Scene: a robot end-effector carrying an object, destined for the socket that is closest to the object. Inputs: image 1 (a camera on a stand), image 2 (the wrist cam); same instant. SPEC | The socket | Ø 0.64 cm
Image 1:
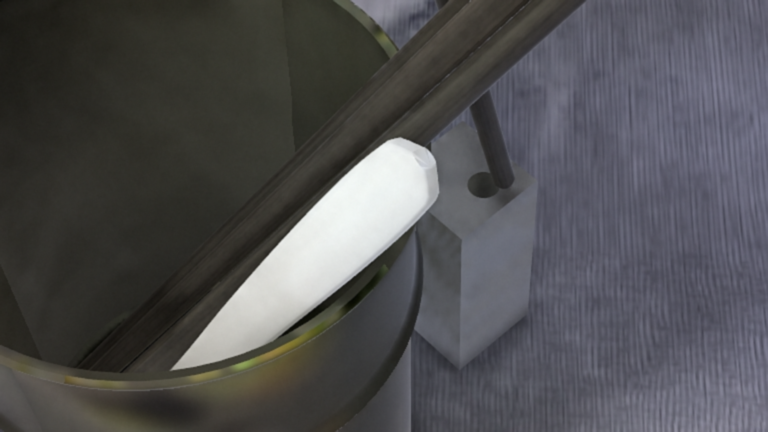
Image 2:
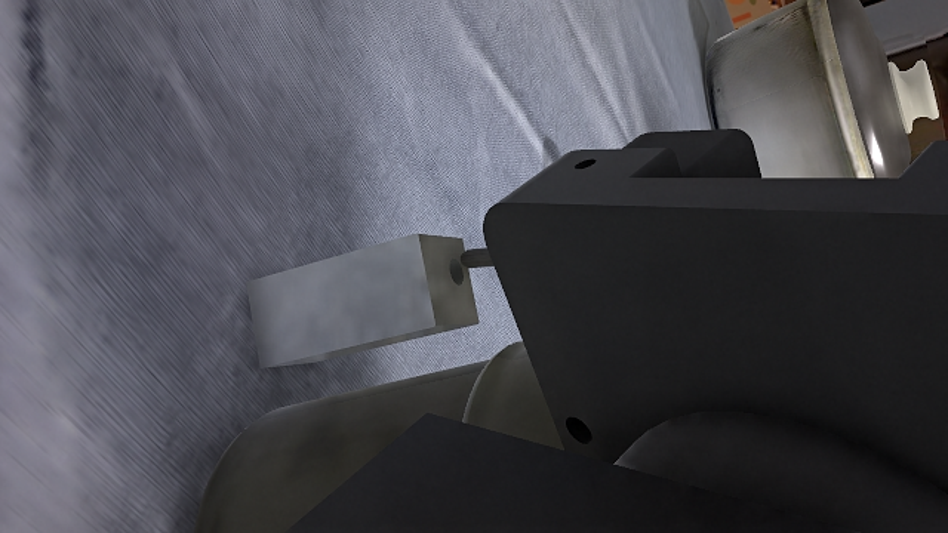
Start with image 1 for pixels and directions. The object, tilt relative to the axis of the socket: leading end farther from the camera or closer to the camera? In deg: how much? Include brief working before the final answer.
Leading end at (505, 182)
20 mm back along its center line: (486, 121)
If it were straight, that would be at (508, 118)
The difference has a component of 1.8 px closer to the camera
At about 4.17 px/mm, that's 1.8 / 4.17 = 0.4 mm
Its tail end leans asin(0.4 / 20) = 1° that way, so its leading end points farther from the camera
=> Farther, 1°
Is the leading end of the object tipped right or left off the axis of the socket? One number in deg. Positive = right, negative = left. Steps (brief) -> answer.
Leading end at (505, 182)
20 mm back along its center line: (486, 121)
If it were straight, that would be at (508, 118)
The difference has a component of 21.8 px left
At about 5.37 px/mm, that's 21.8 / 5.37 = 4.1 mm
Its tail end leans asin(4.1 / 20) = 12° that way, so its leading end points right
=> 12
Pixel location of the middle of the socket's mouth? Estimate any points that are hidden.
(483, 185)
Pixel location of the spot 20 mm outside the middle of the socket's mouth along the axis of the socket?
(485, 121)
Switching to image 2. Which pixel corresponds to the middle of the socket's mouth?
(456, 271)
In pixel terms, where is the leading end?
(464, 259)
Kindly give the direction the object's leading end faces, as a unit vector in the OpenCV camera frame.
[-0.82, 0.07, 0.57]
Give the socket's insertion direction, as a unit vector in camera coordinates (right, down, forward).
[-0.87, 0.23, 0.44]
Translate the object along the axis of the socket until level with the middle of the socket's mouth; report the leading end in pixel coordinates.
(460, 260)
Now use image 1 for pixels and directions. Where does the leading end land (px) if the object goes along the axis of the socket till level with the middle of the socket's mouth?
(504, 186)
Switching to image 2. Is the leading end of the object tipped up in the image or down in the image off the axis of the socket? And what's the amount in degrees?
Up, 8°
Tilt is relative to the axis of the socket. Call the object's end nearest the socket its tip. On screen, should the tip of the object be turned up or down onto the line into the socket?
down
